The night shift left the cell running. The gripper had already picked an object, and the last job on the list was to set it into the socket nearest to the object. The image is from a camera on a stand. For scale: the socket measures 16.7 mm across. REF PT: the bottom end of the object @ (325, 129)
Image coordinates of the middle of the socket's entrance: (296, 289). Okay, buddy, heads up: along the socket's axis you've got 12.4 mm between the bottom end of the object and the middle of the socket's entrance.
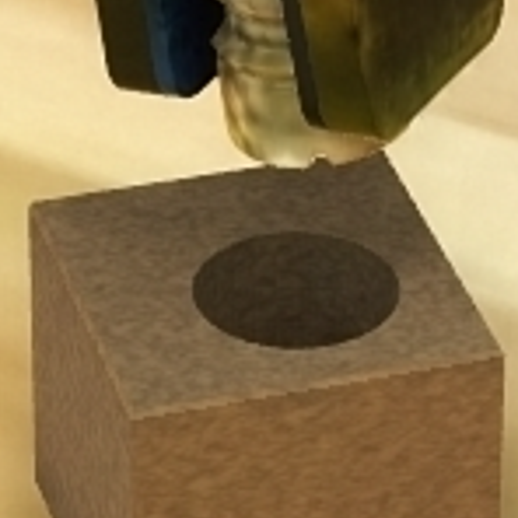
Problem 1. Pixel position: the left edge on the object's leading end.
(229, 141)
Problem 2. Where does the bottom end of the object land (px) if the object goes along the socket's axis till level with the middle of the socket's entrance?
(323, 258)
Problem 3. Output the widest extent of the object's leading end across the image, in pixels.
192 px
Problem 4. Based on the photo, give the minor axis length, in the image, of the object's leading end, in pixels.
93 px
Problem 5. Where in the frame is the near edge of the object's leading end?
(324, 177)
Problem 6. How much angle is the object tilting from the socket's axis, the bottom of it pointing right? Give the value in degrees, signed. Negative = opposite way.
9
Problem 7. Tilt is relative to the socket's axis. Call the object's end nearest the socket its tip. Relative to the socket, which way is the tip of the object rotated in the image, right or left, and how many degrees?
Right, 9 degrees
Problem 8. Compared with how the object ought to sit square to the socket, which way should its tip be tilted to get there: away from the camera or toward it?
Away from the camera
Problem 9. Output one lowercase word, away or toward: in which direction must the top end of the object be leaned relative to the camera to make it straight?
toward
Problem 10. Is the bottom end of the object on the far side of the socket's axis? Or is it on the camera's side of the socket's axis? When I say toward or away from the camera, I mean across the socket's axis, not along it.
Far side
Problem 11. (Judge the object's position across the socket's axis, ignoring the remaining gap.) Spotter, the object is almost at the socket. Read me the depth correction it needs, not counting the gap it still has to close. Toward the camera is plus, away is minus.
+4.6 mm
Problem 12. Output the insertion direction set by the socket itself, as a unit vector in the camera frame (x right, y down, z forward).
[-0.04, 0.84, 0.54]
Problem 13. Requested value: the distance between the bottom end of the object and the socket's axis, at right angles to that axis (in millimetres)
5.1 mm
